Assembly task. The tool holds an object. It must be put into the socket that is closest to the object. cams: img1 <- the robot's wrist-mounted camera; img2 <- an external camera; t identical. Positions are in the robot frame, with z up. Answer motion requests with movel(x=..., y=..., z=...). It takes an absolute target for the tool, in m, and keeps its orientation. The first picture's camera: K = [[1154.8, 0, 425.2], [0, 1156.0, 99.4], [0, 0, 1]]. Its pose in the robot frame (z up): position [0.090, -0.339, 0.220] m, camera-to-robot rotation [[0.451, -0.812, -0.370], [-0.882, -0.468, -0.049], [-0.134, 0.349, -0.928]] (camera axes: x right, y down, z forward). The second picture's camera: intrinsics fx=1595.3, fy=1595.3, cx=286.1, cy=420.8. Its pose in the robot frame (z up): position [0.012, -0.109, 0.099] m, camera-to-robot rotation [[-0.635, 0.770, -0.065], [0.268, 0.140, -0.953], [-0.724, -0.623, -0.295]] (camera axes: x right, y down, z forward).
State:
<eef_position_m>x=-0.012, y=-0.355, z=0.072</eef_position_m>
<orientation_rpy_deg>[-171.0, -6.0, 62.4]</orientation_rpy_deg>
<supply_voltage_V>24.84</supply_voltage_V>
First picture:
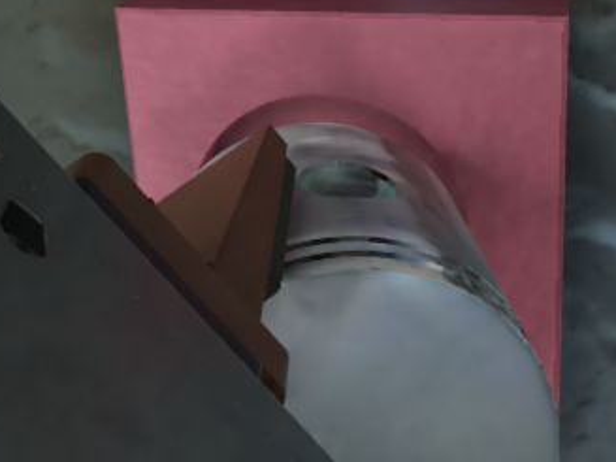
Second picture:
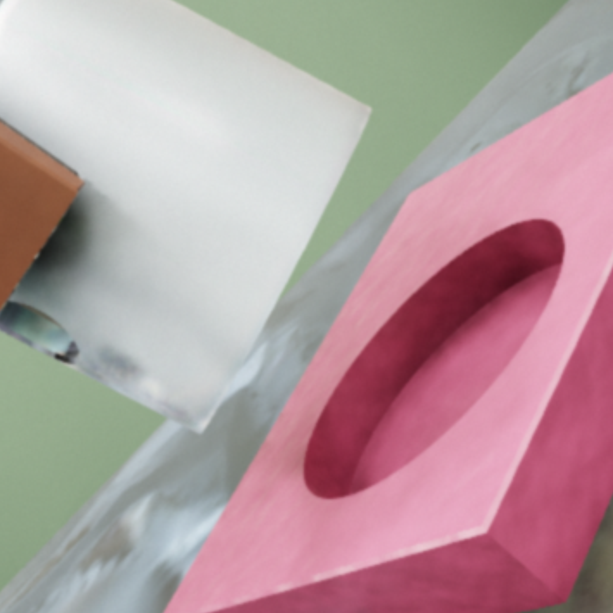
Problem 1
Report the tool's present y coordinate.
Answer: -0.355 m
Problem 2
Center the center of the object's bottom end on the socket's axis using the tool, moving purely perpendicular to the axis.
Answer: movel(x=-0.017, y=-0.354, z=0.072)
